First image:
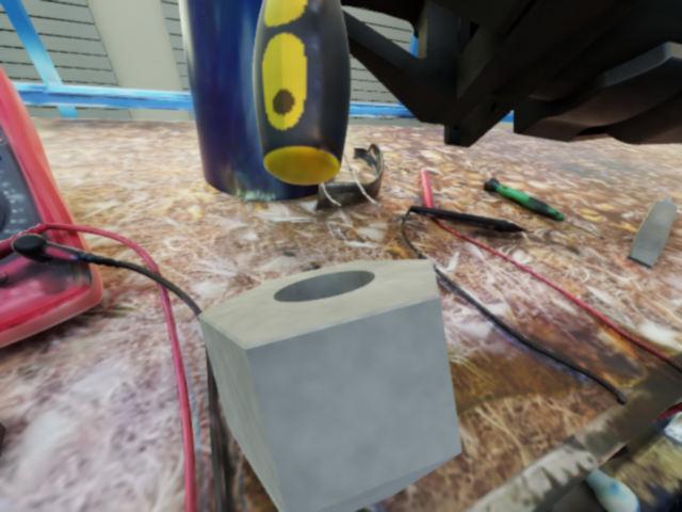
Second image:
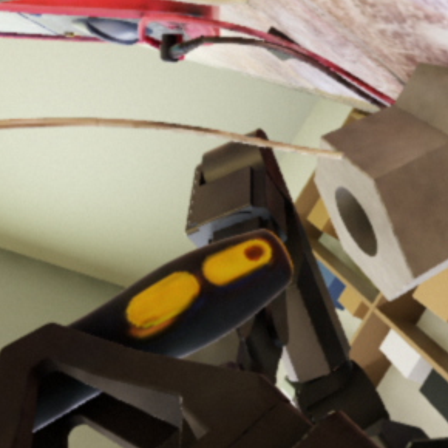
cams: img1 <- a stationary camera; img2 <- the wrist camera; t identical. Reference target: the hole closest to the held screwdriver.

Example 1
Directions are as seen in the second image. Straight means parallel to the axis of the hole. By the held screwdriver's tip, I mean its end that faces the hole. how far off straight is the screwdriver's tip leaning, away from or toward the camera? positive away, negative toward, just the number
+17°
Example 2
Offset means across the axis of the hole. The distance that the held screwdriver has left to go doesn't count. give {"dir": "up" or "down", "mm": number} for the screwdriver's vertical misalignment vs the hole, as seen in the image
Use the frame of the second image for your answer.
{"dir": "up", "mm": 2.3}
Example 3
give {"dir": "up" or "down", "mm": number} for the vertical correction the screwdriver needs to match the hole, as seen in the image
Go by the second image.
{"dir": "down", "mm": 2.3}
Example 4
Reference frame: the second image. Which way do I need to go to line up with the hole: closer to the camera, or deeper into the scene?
Deeper into the scene.
